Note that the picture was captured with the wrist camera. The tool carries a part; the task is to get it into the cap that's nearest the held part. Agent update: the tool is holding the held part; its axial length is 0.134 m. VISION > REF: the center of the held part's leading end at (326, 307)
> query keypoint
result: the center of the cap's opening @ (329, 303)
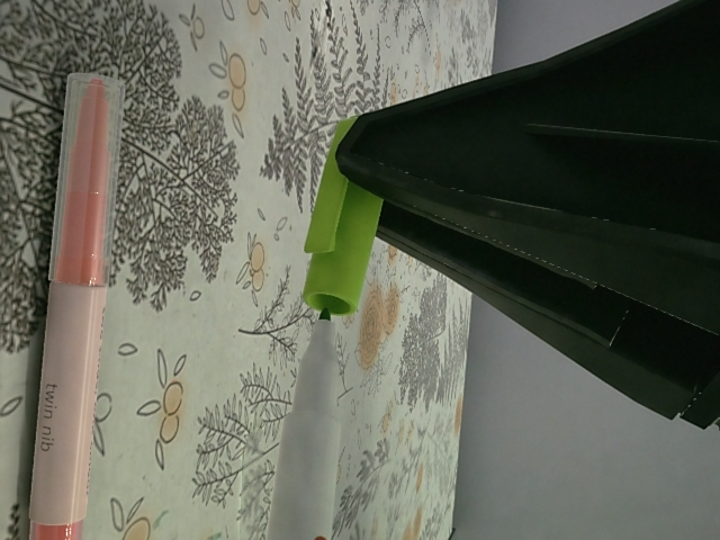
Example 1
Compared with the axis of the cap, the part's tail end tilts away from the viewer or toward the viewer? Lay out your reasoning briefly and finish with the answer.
If it were straight, the part would be seen about 68° from end-on
It's seen about 58° from end-on
Its tail end leans 68 - 58 = 10° toward the viewer, so its leading end points away from the viewer
Final answer: toward

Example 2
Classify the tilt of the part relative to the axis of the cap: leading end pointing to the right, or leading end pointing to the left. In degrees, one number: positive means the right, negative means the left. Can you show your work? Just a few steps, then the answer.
Leading end at (326, 307)
30 mm back along its center line: (308, 458)
If it were straight, that would be at (287, 463)
The difference has a component of 18.8 px to the right
At about 5.83 px/mm, that's 18.8 / 5.83 = 3.2 mm
Its tail end leans asin(3.2 / 30) = 6° that way, so its leading end points to the left
Final answer: -6
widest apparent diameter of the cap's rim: 43 px
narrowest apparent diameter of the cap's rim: 16 px
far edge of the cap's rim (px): (327, 311)
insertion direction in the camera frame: [0.21, -0.88, 0.42]
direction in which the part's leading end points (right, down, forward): [0.08, -0.82, 0.57]
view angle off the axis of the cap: 68°
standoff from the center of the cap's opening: 1.6 mm
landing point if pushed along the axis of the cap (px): (328, 300)
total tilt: 12°
